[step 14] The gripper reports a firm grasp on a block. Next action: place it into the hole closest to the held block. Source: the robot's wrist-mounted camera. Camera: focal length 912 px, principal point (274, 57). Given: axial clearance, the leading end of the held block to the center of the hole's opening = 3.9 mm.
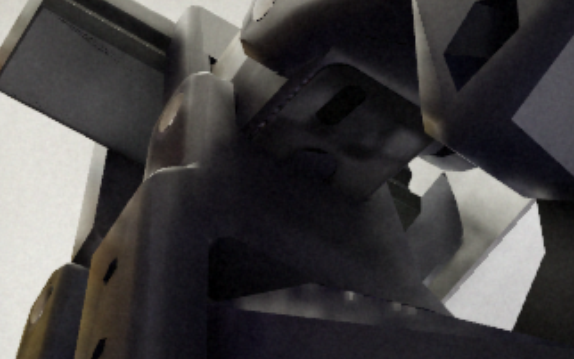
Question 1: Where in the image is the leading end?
(382, 215)
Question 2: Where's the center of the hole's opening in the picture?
(414, 249)
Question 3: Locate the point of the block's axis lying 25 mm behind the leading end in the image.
(262, 152)
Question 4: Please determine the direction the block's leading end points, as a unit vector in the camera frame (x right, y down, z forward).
[0.82, 0.46, 0.35]
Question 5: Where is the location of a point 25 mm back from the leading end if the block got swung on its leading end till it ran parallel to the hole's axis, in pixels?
(261, 141)
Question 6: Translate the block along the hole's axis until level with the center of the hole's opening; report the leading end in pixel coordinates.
(401, 226)
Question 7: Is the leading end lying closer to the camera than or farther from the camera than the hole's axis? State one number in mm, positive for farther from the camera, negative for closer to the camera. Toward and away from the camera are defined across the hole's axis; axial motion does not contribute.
9
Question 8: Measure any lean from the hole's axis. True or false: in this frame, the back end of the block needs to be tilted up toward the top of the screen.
True
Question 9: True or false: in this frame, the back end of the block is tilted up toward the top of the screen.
False
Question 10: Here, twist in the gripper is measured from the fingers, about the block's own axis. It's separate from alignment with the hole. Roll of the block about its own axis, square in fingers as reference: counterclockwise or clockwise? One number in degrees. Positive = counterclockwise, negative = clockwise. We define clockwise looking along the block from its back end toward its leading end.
-2
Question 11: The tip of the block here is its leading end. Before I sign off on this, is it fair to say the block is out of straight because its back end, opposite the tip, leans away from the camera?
No
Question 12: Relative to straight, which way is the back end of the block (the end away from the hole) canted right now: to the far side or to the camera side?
Camera side
